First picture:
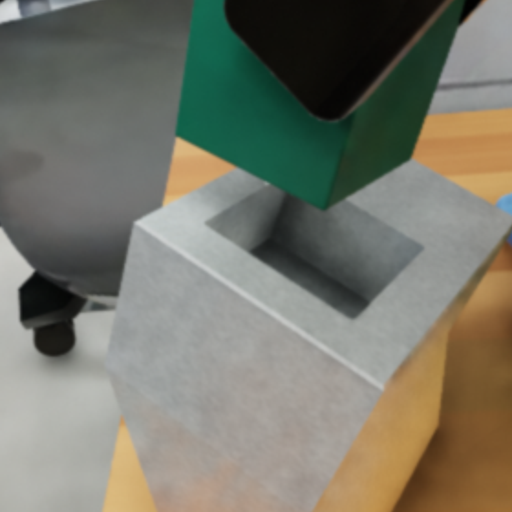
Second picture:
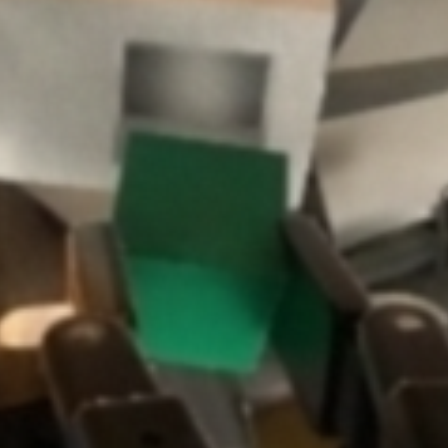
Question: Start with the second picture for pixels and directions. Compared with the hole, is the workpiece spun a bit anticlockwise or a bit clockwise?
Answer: clockwise
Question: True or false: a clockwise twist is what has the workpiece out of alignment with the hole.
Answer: True
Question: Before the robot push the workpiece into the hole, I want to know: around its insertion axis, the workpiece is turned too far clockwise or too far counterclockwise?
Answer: Too far clockwise
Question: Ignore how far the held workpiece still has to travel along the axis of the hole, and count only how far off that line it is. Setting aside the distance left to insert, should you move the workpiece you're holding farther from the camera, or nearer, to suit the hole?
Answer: Nearer
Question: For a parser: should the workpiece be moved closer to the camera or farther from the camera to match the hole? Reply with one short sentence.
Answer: It should be moved closer to the camera.
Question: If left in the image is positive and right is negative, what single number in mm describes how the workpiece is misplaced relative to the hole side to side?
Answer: -2.3 mm
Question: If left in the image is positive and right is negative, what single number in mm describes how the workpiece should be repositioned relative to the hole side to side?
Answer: +2.3 mm
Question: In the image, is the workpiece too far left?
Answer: No
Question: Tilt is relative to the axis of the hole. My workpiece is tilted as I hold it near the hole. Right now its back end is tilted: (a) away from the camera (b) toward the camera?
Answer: a
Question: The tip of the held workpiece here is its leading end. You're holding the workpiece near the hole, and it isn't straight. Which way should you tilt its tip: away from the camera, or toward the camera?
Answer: away
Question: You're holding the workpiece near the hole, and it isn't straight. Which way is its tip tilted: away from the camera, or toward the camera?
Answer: toward
